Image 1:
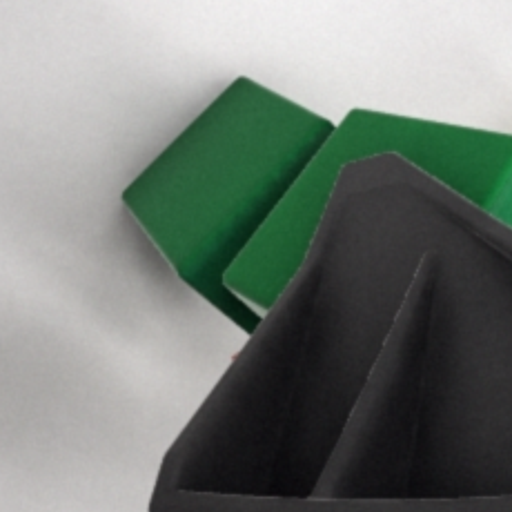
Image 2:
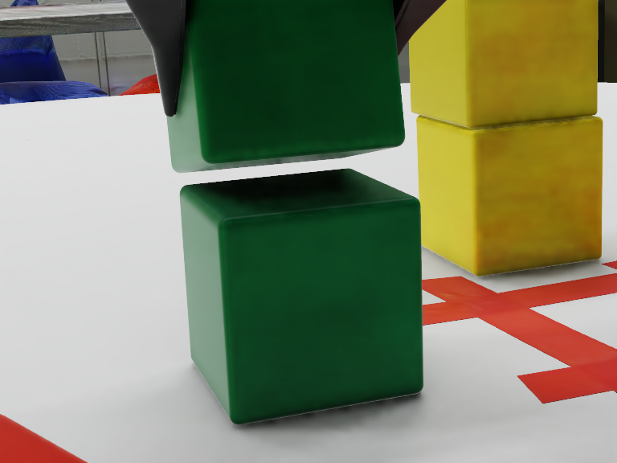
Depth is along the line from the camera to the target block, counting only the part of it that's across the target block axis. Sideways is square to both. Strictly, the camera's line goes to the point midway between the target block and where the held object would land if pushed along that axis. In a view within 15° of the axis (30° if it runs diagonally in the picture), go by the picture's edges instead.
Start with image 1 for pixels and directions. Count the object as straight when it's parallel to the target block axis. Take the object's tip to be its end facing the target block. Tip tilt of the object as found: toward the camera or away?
As found, the tip is tilted 2° toward the camera.

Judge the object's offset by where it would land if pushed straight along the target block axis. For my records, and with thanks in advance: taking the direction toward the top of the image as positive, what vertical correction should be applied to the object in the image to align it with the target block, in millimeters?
-5.5 mm

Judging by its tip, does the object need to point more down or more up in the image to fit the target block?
up

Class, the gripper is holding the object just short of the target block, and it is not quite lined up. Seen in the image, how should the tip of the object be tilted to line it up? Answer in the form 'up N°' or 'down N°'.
up 12°

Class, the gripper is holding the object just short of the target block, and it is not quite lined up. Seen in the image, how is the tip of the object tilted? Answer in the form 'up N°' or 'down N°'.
down 12°
